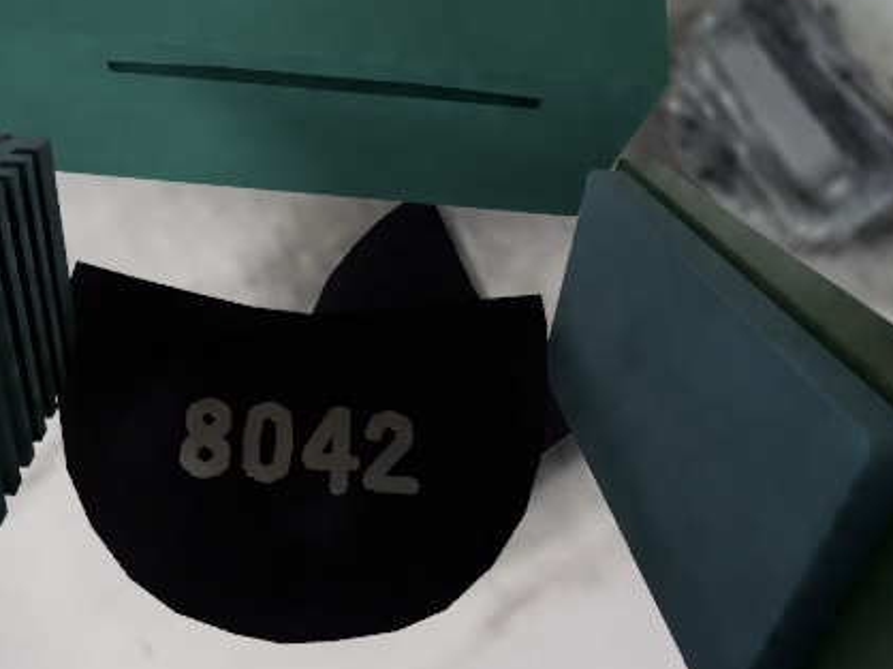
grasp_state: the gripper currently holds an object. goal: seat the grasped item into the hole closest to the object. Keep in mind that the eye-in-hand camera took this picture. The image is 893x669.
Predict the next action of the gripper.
Move the object 1.9 mm away from the viewer. Then guide it straight in.
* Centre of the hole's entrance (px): (325, 83)
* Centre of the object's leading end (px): (310, 275)
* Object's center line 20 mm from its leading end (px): (295, 446)
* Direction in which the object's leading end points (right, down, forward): [0.08, -0.96, 0.28]
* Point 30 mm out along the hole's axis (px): (305, 304)
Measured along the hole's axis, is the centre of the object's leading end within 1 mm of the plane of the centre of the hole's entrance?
No
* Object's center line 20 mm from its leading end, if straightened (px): (294, 447)
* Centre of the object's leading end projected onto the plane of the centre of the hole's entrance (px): (328, 72)
